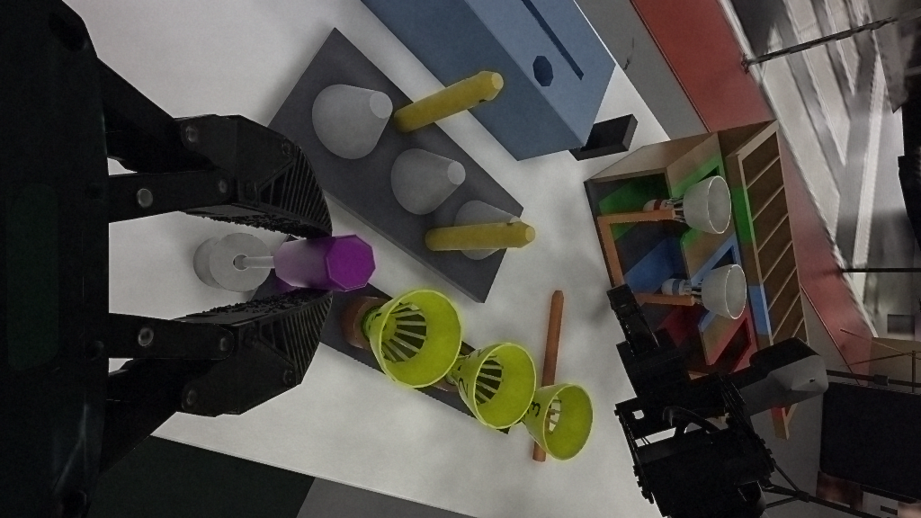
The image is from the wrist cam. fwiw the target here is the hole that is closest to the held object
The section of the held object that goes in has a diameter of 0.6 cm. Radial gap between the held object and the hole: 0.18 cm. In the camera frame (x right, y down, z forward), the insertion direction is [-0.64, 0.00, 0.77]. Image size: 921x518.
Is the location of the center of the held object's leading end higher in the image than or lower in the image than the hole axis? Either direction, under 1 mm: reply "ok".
ok
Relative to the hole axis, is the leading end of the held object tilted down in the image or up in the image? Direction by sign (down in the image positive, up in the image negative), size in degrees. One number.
0
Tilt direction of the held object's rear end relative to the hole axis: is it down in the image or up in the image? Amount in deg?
0°
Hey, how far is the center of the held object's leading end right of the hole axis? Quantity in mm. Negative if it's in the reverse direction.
-2
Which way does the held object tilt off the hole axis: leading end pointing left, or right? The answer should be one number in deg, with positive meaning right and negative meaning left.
1
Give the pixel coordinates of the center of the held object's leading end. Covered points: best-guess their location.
(246,262)
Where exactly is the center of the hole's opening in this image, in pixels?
(241,262)
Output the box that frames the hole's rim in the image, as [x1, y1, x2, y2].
[233, 254, 249, 269]
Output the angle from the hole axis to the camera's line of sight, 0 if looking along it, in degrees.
15
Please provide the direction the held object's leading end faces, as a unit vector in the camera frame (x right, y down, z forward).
[-0.63, 0.00, 0.78]
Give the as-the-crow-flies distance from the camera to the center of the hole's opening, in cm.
32.3 cm
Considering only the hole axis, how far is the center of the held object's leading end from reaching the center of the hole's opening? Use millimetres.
Can't tell exactly when looking along the axis: roughly 0 to 32 mm. A look from the side would settle it.
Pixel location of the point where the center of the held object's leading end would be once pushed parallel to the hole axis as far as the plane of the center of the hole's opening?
(238,262)
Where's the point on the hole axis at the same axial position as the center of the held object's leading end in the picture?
(248,262)
